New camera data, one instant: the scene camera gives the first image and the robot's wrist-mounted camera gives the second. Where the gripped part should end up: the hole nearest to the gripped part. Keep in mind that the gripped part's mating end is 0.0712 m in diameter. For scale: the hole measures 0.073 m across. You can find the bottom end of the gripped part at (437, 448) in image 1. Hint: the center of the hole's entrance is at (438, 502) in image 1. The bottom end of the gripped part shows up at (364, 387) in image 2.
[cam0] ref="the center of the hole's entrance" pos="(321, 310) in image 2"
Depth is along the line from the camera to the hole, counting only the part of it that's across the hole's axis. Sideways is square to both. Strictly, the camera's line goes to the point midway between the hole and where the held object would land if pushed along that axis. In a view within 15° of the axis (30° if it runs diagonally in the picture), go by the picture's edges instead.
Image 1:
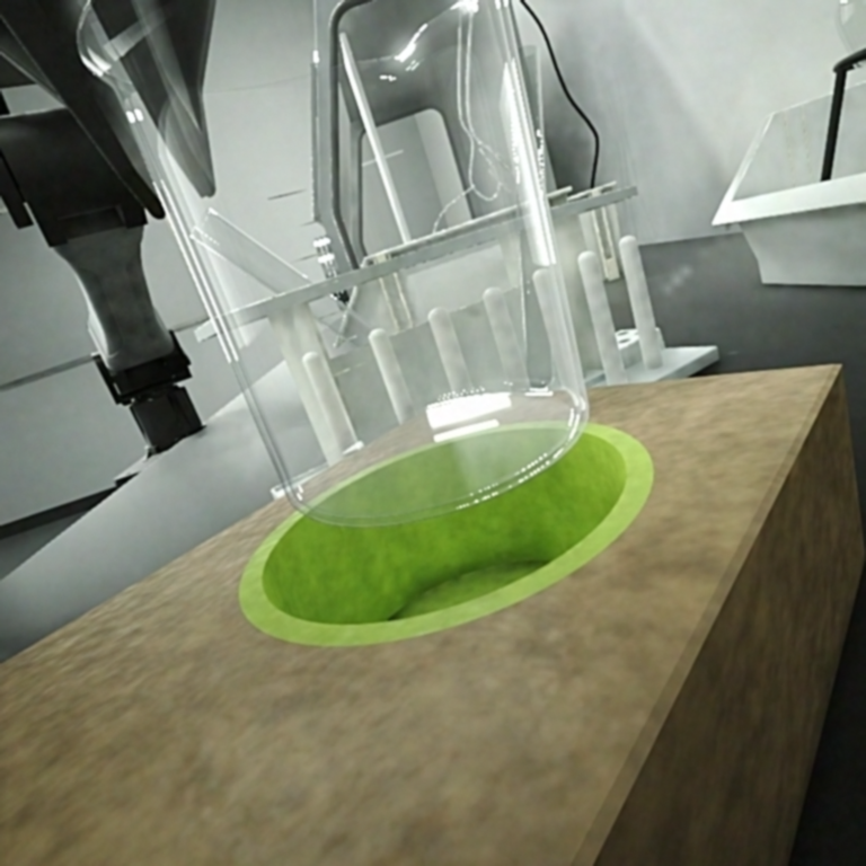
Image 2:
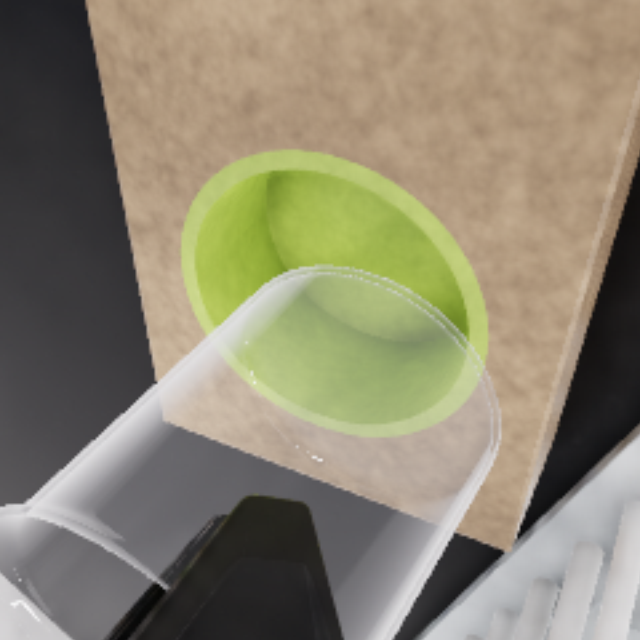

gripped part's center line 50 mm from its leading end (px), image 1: (370, 232)
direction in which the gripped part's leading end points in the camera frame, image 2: [0.55, -0.58, 0.60]
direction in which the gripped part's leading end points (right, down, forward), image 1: [0.28, 0.90, 0.34]
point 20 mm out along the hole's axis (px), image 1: (406, 410)
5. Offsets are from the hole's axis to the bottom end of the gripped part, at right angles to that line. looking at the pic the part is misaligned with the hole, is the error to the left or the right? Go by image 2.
to the right
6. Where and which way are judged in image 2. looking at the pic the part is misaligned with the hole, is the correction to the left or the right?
to the left
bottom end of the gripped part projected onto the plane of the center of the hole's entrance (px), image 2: (370, 377)
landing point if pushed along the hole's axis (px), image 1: (442, 463)
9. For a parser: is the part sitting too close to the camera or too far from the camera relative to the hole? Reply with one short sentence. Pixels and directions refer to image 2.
It is too far from the camera.
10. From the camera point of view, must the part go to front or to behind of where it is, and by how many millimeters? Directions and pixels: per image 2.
To front, 9 mm
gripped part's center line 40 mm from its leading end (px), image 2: (279, 492)
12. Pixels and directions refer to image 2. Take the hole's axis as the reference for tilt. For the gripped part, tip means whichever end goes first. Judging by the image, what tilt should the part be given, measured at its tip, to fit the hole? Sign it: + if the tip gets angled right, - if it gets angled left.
-4°
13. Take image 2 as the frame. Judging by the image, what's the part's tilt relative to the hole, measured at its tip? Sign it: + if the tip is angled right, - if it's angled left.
4°
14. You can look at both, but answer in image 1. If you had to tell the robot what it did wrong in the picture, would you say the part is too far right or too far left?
I'd say it's too far right.
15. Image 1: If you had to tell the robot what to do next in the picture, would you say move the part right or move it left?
I'd say move it left.
